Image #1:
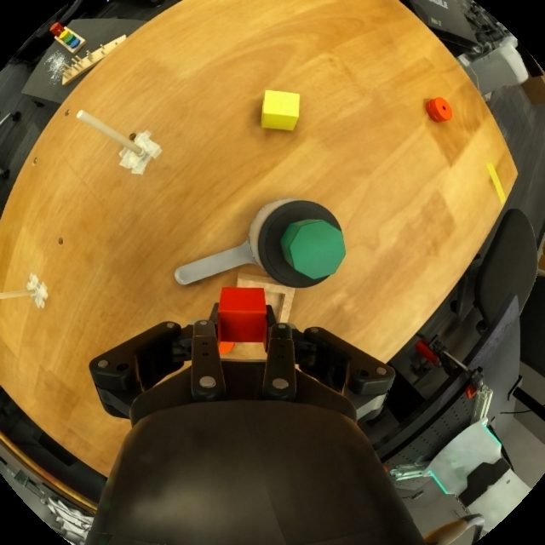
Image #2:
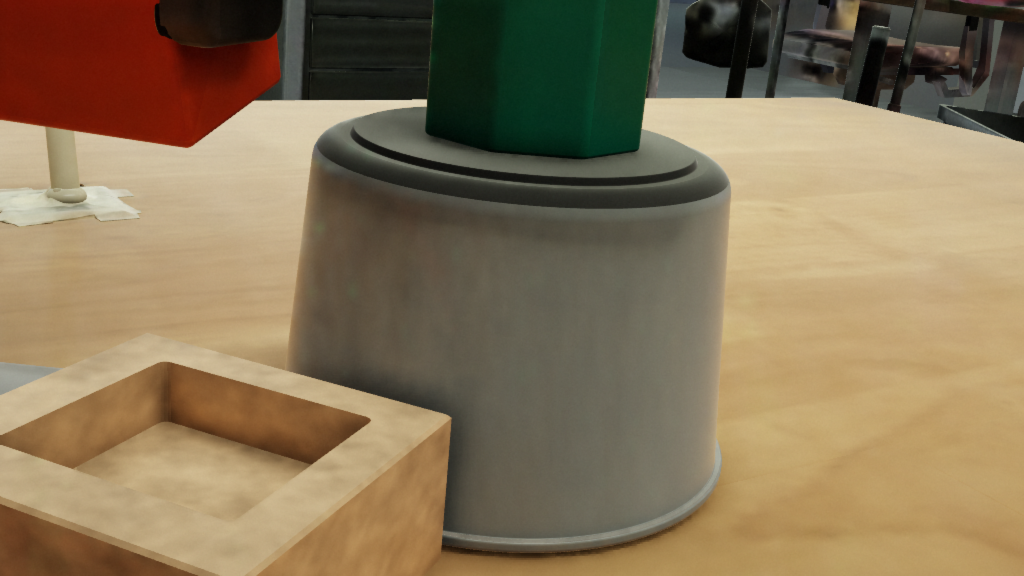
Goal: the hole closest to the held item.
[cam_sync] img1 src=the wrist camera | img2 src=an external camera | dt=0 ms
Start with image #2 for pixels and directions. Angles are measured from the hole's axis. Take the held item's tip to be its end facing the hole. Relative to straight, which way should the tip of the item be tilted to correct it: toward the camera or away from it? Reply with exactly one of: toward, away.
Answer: toward
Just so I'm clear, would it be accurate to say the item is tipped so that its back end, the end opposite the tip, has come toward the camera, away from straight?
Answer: Yes
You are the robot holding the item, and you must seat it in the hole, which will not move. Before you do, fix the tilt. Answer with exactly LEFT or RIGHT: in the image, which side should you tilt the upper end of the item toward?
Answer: RIGHT
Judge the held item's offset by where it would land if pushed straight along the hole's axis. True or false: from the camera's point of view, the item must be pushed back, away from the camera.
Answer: False
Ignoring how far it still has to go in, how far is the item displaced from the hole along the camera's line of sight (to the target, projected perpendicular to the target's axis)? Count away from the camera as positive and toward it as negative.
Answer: +28.3 mm
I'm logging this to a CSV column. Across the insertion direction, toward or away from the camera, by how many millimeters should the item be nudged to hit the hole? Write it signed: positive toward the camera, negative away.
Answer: 28.3
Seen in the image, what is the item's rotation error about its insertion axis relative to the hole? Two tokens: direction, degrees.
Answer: anticlockwise 7.7
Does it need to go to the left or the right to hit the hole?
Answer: right
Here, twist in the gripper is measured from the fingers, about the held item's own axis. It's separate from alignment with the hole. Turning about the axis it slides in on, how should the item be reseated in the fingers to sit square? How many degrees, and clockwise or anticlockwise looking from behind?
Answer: 1.8 degrees clockwise
